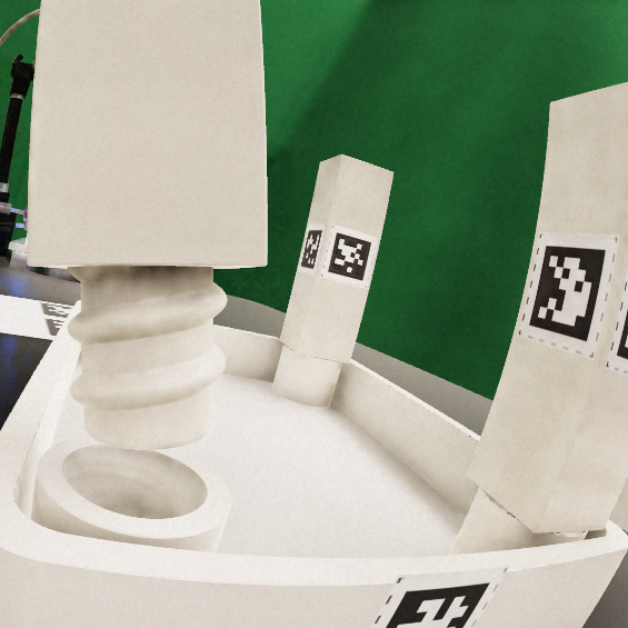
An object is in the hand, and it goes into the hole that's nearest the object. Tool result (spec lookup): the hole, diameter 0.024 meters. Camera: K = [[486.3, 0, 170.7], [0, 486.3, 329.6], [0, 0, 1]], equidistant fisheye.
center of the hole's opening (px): [136, 477]
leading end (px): [147, 430]
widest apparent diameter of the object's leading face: 126 px
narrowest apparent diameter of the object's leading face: 40 px
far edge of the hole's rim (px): [142, 448]
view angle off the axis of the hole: 62°
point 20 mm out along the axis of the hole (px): [161, 364]
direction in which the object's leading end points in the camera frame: [-0.01, 0.99, 0.11]
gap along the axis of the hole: 8.9 mm
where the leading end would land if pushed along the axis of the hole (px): [136, 478]

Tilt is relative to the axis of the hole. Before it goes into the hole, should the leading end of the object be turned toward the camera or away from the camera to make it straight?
away

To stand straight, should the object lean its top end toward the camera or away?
toward

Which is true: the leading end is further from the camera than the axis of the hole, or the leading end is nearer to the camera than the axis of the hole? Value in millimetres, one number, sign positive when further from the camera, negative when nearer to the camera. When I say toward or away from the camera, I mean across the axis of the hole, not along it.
-0.3

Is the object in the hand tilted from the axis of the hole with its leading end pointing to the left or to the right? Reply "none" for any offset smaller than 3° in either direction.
right
